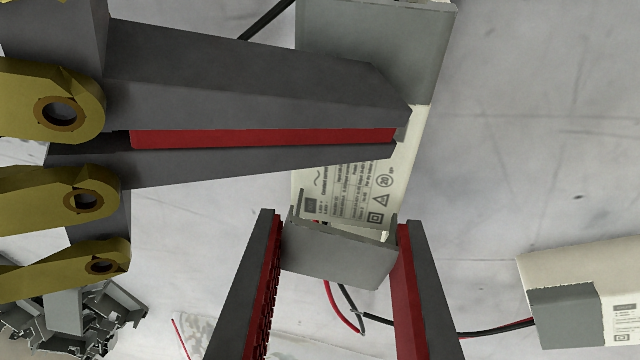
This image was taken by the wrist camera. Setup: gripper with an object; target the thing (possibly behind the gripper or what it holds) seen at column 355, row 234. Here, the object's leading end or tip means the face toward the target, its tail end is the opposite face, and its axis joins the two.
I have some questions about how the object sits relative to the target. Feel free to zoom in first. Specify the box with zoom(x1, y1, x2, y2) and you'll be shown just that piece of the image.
zoom(230, 100, 420, 290)
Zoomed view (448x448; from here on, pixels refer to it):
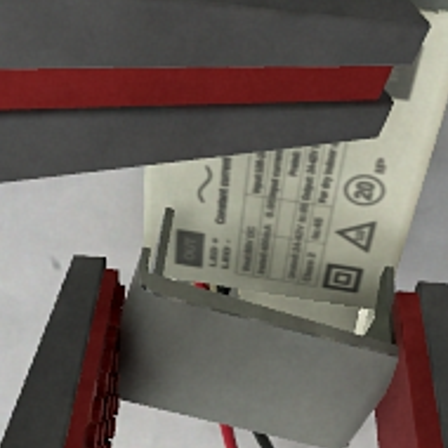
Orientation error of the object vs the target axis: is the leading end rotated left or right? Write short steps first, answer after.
Leading end at (259, 285)
10 mm back along its center line: (256, 334)
If it were straight, that would be at (251, 334)
The difference has a component of 4.8 px right
At about 6.79 px/mm, that's 4.8 / 6.79 = 0.7 mm
Its tail end leans asin(0.7 / 10) = 4° that way, so its leading end points left
Final answer: Left
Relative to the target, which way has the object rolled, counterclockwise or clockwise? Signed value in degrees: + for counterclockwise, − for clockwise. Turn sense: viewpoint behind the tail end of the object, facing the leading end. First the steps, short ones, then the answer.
Across its leading end, its midline runs from (149, 256) to (365, 312)
Matched to the target, that would run from (146, 273) to (372, 296)
So it's rolled about 12° clockwise
Final answer: -12
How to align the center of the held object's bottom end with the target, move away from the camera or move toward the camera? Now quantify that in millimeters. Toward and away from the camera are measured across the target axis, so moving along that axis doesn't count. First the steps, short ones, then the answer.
Leading end at (259, 285), target at (296, 316)
Gap along the axis ≈ 3.6 mm
Pushed straight on, it lands at (261, 268)
Its miss has a component of 42.8 px toward the camera
Scale that way ≈ 4.19 px/mm
Offset = 42.8 / 4.19 = 10.2 mm
Final answer: Away, 10.2 mm
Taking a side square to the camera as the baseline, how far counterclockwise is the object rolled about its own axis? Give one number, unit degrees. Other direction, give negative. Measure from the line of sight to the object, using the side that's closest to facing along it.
-16
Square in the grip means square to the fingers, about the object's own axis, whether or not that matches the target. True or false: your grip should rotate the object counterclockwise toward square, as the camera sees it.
True
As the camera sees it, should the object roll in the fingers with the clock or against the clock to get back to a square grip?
against the clock
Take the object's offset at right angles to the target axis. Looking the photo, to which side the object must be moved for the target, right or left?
Right
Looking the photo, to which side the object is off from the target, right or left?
Left
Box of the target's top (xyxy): [233, 280, 364, 350]
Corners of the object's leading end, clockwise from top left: (166, 206), (393, 267), (340, 353), (133, 301)
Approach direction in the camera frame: [0.15, -0.64, 0.75]
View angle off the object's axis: 47°
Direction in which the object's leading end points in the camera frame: [0.08, -0.65, 0.76]
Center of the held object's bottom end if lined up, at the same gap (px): (295, 333)
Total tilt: 4°
